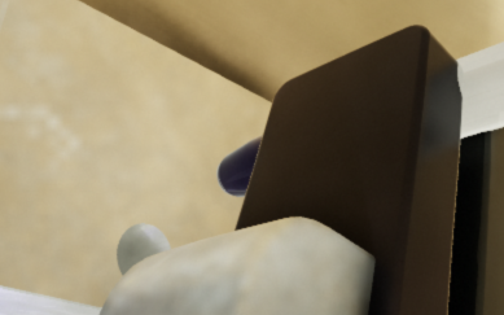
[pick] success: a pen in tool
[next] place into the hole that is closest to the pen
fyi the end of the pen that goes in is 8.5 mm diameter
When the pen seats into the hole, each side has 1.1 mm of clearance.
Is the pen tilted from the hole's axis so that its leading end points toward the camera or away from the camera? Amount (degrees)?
Toward, 1 deg
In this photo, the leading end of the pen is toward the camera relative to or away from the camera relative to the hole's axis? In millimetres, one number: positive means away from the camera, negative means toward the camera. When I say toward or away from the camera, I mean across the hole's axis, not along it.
-3.6
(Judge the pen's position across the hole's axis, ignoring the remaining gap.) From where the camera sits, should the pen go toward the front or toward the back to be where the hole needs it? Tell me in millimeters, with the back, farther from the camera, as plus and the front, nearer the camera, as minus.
+3.6 mm
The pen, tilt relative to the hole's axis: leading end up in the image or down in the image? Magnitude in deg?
0 deg
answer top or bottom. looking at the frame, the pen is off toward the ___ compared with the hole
top
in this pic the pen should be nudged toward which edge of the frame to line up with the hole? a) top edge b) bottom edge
b
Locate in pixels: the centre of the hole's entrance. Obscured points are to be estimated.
(145, 255)
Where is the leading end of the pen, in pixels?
(227, 178)
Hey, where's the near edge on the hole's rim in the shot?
(118, 265)
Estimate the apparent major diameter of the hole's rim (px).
66 px
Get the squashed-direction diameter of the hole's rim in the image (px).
55 px
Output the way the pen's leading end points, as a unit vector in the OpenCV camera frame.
[-0.76, 0.28, 0.59]
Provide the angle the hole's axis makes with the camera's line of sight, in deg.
36 deg
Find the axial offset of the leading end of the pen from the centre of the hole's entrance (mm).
27.3 mm
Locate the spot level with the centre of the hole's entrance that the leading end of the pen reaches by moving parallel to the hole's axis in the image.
(114, 217)
